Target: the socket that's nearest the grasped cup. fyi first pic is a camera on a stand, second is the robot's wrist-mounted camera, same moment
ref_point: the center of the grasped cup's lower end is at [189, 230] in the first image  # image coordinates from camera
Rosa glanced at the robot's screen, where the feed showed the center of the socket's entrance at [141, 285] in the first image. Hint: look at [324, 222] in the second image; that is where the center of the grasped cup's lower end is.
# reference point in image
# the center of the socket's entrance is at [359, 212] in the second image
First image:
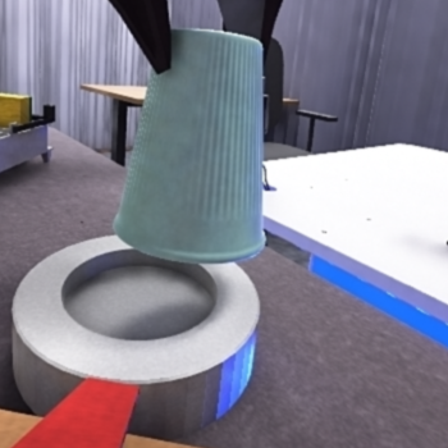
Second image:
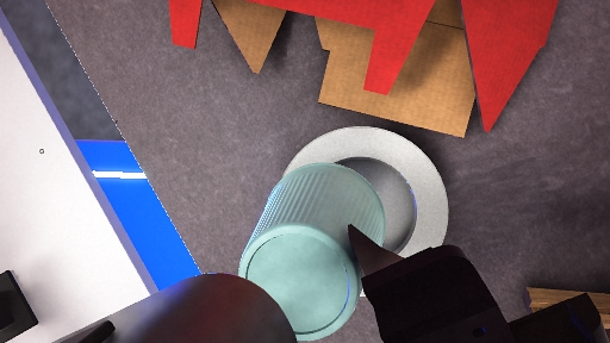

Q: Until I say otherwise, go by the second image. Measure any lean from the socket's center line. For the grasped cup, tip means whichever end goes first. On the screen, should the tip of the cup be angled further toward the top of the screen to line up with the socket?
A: No

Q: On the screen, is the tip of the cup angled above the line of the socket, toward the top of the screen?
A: Yes

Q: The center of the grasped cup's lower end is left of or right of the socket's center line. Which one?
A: left

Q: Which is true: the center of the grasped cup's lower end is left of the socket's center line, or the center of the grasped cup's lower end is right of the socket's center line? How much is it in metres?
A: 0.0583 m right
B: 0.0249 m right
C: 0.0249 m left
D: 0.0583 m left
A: C

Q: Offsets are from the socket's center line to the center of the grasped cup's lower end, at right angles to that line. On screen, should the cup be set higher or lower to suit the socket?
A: higher

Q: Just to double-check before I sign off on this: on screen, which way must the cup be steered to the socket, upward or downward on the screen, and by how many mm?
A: Upward, 2.0 mm

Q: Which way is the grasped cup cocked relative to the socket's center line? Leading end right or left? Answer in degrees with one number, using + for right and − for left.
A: 2

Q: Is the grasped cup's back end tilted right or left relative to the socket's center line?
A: left

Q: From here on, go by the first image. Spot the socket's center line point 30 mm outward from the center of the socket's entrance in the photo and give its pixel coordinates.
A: [144, 236]

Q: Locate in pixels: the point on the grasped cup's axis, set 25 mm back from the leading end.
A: [194, 187]

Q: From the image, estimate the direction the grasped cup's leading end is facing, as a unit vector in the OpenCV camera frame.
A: [-0.11, 0.99, 0.12]

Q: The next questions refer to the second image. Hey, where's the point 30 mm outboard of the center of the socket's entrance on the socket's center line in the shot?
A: [359, 219]

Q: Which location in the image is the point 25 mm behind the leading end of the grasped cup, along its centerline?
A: [319, 232]

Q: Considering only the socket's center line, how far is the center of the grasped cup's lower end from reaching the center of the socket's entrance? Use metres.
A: 0.0335 m

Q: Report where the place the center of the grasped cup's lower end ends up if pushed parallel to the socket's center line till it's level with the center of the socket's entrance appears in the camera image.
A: [327, 214]

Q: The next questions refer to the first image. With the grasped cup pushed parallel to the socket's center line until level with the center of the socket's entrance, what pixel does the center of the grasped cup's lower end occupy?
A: [184, 283]
